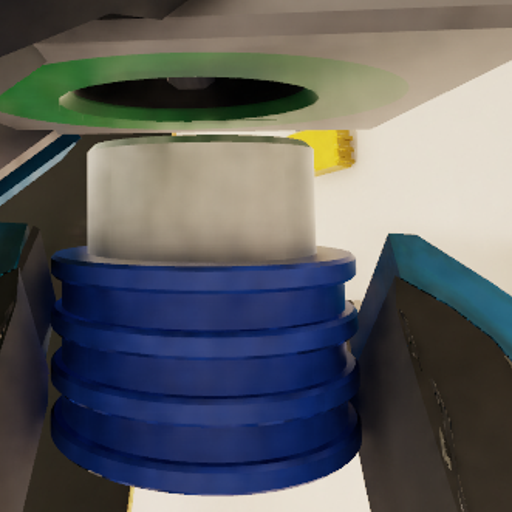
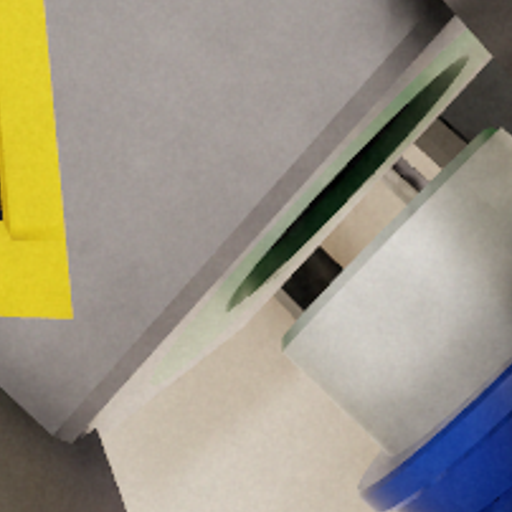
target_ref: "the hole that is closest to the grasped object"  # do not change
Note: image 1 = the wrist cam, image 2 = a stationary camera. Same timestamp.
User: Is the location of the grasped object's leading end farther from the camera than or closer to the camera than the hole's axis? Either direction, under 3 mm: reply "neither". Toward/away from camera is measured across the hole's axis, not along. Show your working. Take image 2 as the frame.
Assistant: Image 2: leading end at (382, 235), hole at (345, 183)
Image 1: leading end at (198, 146), hole at (185, 102)
Let g be the gap along the axis, d the offset away from image 2's camera, and s the offset downward in image 2
s ≈ 1.4 mm
In image 2 it looks 6.2 mm out along the axis: 1.0 g + 0.06 d = 6.2
In image 1 it looks 1.7 mm across the axis (right is positive): 0.98 d - 0.22 s = 1.7
Solving: g = 6.1 mm, d = 2.0 mm
Answer: neither
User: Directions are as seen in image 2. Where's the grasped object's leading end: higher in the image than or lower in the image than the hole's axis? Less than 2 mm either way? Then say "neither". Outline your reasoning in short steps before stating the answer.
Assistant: Leading end at (382, 235), hole at (345, 183)
Gap along the axis ≈ 6.1 mm
Pushed straight in, it lands at (336, 194)
Its miss has a component of 13.4 px down in the image
Scale that way ≈ 9.65 px/mm
Offset = 13.4 / 9.65 = 1.4 mm
Answer: neither
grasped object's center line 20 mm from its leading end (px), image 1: (200, 286)
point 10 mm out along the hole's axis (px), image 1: (186, 172)
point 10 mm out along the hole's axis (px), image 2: (422, 252)
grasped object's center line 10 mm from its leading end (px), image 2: (461, 305)
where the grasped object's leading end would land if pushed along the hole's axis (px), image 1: (197, 104)
